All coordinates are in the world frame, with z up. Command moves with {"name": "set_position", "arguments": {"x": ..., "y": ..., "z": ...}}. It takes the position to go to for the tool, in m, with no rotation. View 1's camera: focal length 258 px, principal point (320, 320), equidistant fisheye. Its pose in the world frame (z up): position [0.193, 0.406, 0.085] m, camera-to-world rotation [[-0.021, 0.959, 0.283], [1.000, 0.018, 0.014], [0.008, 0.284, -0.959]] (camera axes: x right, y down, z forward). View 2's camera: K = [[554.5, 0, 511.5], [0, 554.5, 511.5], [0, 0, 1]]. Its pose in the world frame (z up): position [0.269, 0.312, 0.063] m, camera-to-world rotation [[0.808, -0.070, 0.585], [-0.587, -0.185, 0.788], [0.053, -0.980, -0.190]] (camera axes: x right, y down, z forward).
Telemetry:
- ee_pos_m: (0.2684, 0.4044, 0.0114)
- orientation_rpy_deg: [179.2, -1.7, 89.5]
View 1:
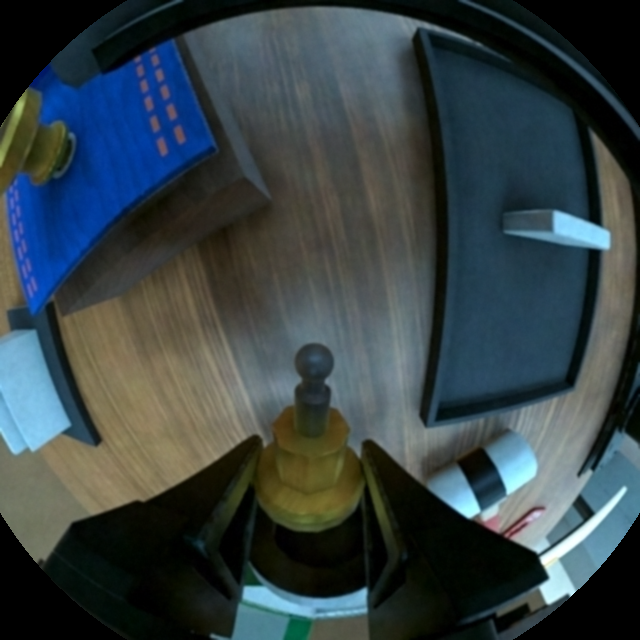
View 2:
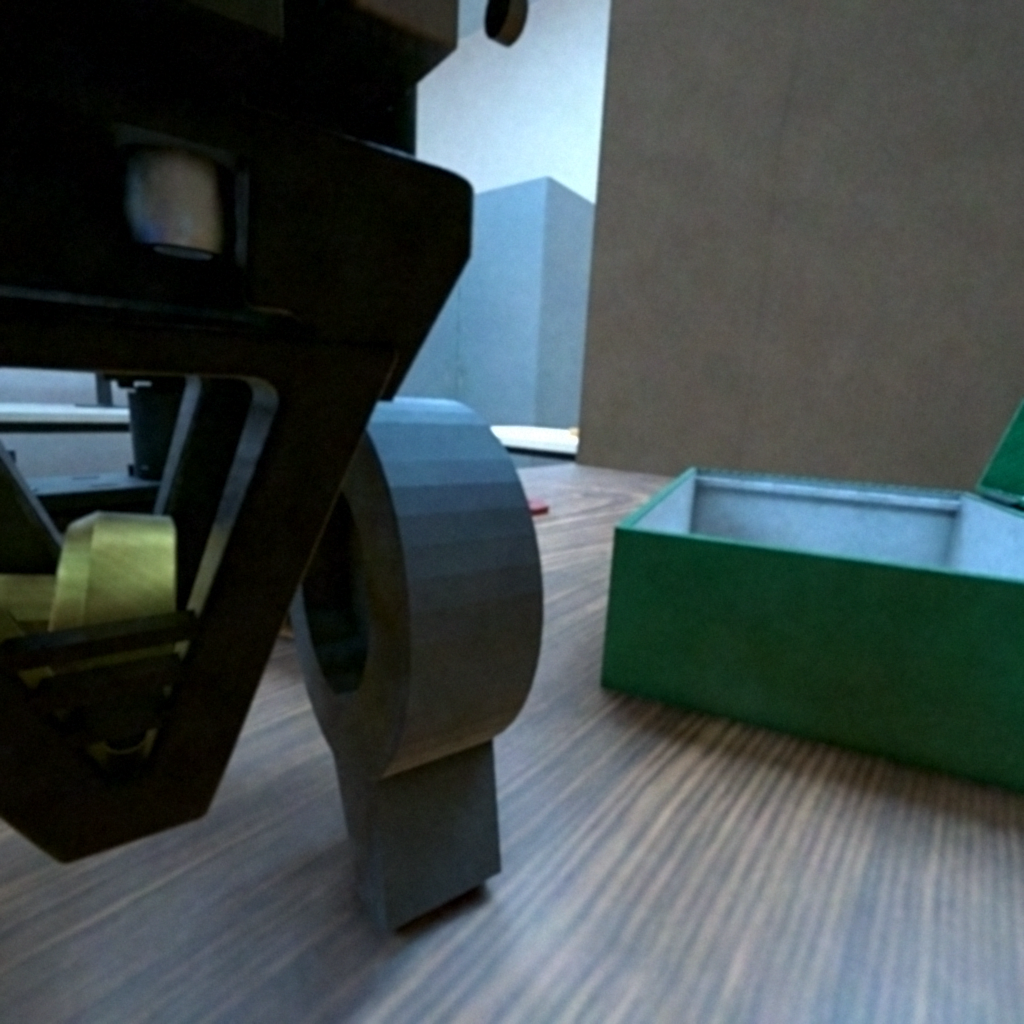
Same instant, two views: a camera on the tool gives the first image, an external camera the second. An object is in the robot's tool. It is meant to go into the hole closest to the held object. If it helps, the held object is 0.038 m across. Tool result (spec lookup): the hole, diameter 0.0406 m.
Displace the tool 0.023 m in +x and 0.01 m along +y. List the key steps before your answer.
Now at (0.2684, 0.4044, 0.0114)
Move by (0.0230, 0.0100, 0.0000)
x: 0.2684 + 0.0230 = 0.2914
y: 0.4044 + 0.0100 = 0.4144
z: 0.0114 + 0.0000 = 0.0114
=> {"name": "set_position", "arguments": {"x": 0.2914, "y": 0.4144, "z": 0.0114}}
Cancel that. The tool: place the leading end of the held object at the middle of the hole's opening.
{"name": "set_position", "arguments": {"x": 0.2953, "y": 0.4096, "z": 0.0154}}
